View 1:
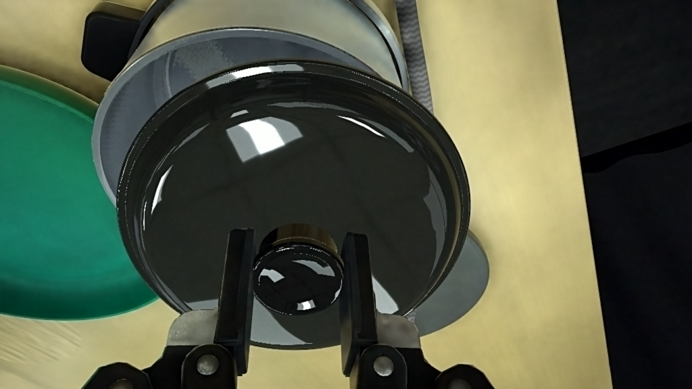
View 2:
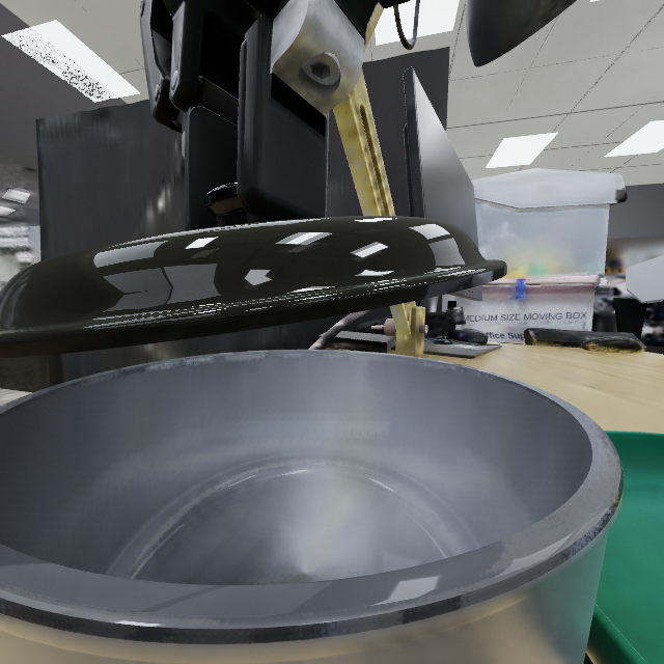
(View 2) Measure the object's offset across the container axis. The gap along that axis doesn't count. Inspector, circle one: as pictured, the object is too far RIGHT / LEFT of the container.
Left
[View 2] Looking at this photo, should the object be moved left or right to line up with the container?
It should be moved right.
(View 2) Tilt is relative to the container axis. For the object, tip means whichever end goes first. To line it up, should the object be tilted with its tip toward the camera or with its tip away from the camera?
Tilt it 7.1° with its tip toward the camera.
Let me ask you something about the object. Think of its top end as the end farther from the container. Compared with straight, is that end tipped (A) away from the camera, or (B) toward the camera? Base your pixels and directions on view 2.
B
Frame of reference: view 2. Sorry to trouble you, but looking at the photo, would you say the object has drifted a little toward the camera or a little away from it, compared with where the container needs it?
away
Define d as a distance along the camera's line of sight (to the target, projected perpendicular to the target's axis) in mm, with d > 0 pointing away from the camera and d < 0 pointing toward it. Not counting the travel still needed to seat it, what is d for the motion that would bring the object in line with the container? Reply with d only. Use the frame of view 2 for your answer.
-11.2
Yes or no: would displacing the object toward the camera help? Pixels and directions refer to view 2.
Yes
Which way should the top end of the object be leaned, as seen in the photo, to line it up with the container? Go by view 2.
Right
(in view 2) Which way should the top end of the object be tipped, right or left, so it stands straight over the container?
It should be tipped right.
